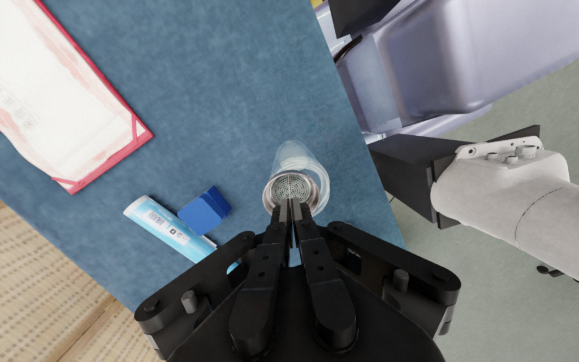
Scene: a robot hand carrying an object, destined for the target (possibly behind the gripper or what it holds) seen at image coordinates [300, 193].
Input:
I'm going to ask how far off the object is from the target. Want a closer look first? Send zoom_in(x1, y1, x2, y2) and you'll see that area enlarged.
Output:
zoom_in(200, 130, 340, 270)
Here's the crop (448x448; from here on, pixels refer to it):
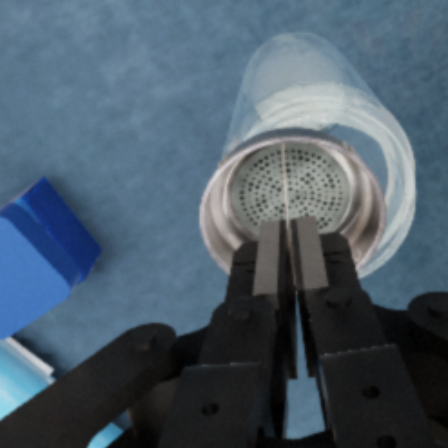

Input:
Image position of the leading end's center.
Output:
(291,195)

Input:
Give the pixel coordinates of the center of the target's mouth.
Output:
(321,204)

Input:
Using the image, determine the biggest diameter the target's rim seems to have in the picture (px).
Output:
169 px

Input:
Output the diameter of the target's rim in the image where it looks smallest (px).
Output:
154 px

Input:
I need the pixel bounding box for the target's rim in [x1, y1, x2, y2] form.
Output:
[237, 122, 406, 279]

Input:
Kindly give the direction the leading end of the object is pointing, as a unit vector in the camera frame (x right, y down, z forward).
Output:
[-0.03, -0.45, 0.89]

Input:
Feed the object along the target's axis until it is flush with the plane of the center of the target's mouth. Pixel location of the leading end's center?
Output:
(290,189)

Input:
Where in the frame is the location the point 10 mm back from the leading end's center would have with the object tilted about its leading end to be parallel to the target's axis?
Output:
(292,208)

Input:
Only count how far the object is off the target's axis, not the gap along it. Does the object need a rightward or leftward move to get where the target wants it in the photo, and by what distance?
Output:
Rightward, 8.7 mm

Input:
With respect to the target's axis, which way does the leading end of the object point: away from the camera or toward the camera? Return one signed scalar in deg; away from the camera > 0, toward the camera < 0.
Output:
-8.4

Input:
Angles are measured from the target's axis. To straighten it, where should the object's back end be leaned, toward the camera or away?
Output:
It should be leaned toward the camera.

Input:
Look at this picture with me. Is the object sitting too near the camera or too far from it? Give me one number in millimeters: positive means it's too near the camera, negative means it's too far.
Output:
+6.6 mm

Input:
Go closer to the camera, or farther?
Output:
Farther.
